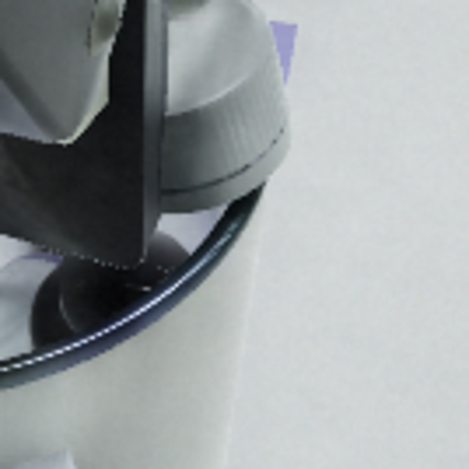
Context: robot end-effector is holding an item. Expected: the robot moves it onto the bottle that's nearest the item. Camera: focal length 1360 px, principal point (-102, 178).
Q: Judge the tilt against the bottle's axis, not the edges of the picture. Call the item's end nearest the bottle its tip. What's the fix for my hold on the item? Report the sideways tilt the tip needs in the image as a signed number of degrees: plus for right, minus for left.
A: -15°
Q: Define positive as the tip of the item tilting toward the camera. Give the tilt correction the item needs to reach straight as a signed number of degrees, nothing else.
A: -3
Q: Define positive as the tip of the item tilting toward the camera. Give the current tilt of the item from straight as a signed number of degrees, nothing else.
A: 3
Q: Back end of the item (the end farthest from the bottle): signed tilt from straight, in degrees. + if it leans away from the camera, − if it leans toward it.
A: 3°
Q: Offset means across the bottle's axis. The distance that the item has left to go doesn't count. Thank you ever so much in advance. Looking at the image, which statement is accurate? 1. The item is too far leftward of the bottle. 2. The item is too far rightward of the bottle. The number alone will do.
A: 2
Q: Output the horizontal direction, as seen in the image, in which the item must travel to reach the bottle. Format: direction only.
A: left
